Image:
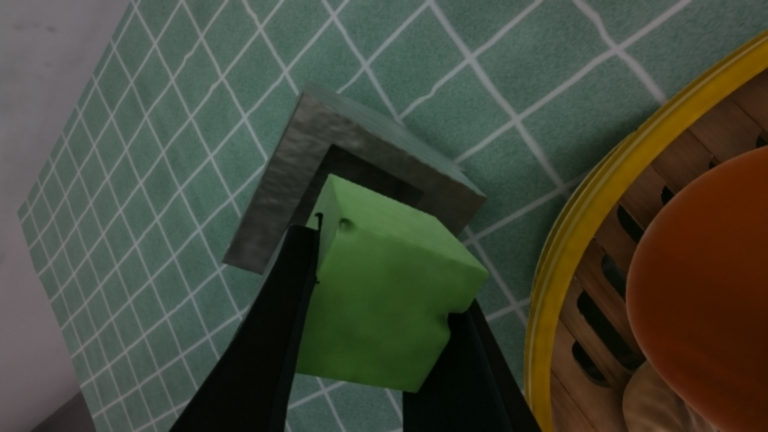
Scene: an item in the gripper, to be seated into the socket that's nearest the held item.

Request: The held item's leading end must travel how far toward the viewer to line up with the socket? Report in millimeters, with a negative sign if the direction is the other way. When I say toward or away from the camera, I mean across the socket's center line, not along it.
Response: -1.7

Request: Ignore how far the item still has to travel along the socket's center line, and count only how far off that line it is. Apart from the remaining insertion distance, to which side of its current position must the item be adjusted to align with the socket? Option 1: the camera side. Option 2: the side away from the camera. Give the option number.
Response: 2

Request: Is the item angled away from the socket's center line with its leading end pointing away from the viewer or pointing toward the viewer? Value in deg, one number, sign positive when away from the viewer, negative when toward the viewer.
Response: 7.1

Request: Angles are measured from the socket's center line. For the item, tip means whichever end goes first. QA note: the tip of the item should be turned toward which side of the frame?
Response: Right

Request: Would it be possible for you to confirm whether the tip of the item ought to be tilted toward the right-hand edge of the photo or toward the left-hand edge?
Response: It ought to be tilted toward the right-hand edge.

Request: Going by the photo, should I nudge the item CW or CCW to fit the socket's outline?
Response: Nudge it 3.6° CW.

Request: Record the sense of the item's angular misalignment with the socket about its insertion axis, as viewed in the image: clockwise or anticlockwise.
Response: anticlockwise

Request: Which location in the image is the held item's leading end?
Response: [360, 248]

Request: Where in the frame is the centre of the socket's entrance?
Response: [354, 213]

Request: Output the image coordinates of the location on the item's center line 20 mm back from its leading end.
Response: [376, 288]

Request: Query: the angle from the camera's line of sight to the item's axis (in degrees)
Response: 29.5

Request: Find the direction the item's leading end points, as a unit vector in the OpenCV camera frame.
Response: [-0.24, -0.37, 0.90]

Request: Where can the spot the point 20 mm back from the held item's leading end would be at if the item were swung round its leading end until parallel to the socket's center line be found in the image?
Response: [370, 298]

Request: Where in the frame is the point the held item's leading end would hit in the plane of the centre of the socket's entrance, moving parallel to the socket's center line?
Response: [352, 209]
